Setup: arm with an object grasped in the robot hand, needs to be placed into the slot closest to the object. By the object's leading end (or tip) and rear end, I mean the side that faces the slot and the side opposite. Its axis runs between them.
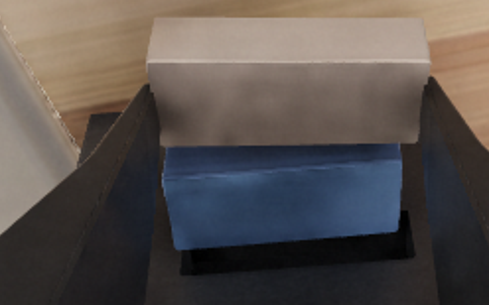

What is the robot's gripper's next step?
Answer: Swing the object's rear end 3 deg left and 5 deg away from the camera, pivoting on its leading end. Move the object 3.3 mm towards the camera. Then slide it straight in.
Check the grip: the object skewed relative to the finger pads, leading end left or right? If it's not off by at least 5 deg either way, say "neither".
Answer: neither
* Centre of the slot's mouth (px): (298, 241)
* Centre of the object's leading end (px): (290, 122)
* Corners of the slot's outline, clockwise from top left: (184, 225), (408, 209), (416, 258), (179, 276)
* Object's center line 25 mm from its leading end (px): (290, 49)
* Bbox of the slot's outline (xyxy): [179, 209, 416, 276]
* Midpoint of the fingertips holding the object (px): (295, 102)
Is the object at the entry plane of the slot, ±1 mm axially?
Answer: No
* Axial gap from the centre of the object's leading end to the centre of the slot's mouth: 41.4 mm
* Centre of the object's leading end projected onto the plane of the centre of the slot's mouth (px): (298, 231)
